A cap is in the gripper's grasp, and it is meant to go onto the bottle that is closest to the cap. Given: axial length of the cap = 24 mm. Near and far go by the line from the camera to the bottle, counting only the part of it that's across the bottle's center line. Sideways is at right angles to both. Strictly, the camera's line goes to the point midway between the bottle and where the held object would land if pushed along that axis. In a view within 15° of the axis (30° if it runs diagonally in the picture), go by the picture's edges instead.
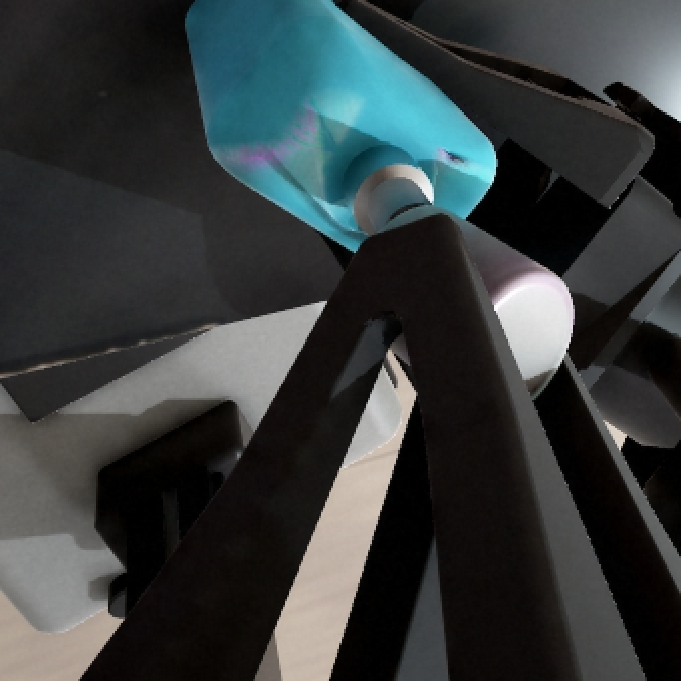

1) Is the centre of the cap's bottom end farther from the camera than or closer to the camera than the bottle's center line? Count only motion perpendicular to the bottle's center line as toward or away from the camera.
Farther
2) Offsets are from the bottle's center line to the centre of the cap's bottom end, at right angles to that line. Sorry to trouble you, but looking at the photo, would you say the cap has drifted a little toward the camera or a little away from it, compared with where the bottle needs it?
away
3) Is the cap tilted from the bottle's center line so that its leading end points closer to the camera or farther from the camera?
Closer
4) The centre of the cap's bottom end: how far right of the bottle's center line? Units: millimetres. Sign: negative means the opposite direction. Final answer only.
-3
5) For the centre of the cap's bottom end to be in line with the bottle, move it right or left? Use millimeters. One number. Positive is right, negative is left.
3
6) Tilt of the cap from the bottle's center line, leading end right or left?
Left
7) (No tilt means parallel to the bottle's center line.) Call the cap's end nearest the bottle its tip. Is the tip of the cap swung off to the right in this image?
No.
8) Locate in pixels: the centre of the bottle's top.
(412, 232)
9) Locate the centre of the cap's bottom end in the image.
(413, 271)
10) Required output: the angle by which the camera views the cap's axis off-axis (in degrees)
45°
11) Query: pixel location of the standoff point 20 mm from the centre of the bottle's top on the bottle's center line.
(453, 299)
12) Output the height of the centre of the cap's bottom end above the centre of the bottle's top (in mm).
7 mm
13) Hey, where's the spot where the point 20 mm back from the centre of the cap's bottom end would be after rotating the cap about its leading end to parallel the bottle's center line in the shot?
(456, 347)
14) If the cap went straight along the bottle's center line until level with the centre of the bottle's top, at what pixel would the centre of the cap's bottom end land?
(401, 250)
